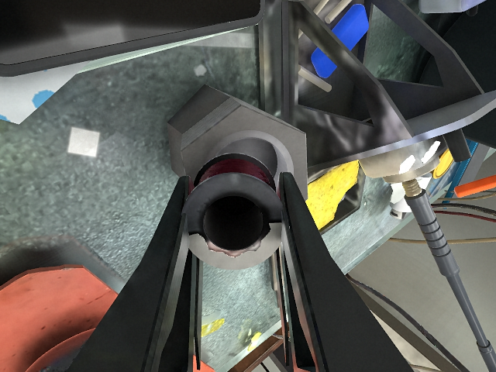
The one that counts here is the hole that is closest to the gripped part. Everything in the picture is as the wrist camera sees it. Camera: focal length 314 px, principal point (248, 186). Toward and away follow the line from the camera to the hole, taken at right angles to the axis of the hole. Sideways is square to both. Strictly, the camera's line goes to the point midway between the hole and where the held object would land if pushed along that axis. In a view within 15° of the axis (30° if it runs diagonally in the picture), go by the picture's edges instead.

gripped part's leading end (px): (234, 192)
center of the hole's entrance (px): (248, 176)
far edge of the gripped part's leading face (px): (249, 227)
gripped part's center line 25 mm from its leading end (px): (233, 222)
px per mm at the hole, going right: 2.5
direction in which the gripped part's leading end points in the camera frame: [-0.03, -0.33, 0.94]
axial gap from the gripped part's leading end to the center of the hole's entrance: 9.4 mm
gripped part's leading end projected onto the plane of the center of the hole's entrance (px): (231, 184)

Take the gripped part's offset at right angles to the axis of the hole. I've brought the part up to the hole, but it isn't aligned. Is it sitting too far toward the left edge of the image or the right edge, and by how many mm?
The left edge, 7.4 mm

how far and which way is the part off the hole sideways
7.4 mm left

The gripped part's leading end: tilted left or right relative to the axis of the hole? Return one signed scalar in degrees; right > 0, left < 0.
7

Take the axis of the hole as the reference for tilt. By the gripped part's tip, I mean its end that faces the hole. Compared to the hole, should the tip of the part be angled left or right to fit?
Left.

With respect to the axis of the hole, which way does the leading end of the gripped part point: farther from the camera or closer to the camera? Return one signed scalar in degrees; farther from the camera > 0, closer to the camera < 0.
4

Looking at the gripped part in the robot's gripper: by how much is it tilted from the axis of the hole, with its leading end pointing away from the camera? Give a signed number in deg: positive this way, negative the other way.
4
